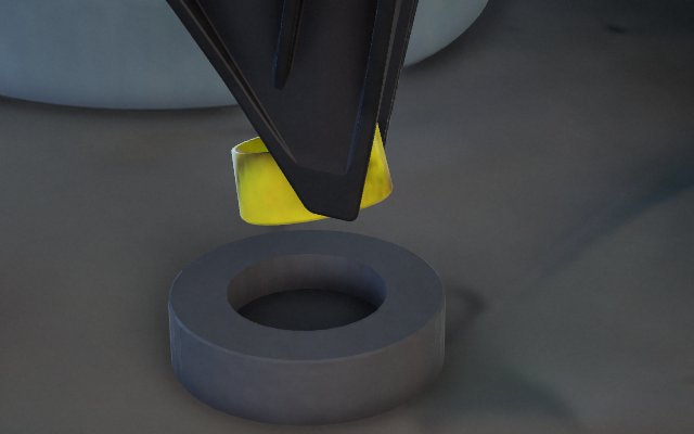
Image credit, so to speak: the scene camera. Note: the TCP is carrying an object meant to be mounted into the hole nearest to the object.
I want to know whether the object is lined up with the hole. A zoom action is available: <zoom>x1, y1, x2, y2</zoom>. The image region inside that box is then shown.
<zoom>110, 84, 460, 434</zoom>
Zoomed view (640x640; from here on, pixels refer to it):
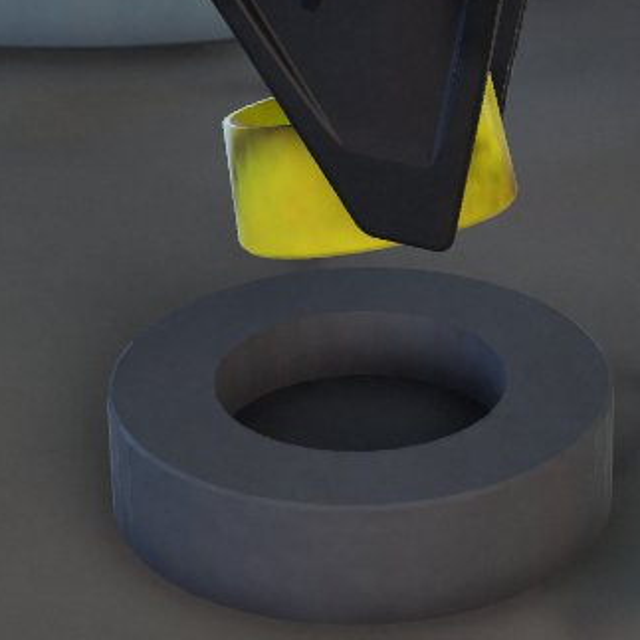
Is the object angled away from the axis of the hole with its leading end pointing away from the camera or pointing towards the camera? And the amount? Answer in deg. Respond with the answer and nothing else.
Towards, 15 degrees
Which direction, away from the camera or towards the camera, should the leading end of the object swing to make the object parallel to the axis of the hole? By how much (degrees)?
Away, 15 degrees
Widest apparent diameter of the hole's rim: 293 px
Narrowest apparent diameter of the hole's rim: 140 px
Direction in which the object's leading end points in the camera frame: [0.18, 0.96, 0.19]
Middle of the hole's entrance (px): (360, 378)
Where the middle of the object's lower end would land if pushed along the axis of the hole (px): (383, 411)
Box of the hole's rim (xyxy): [214, 311, 506, 451]
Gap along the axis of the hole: 29.4 mm
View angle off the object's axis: 79 degrees
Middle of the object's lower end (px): (380, 223)
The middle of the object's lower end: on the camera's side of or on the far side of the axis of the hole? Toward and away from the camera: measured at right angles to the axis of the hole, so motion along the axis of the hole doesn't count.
Camera's side
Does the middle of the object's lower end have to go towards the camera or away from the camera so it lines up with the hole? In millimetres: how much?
Away, 9.7 mm
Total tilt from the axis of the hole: 18 degrees
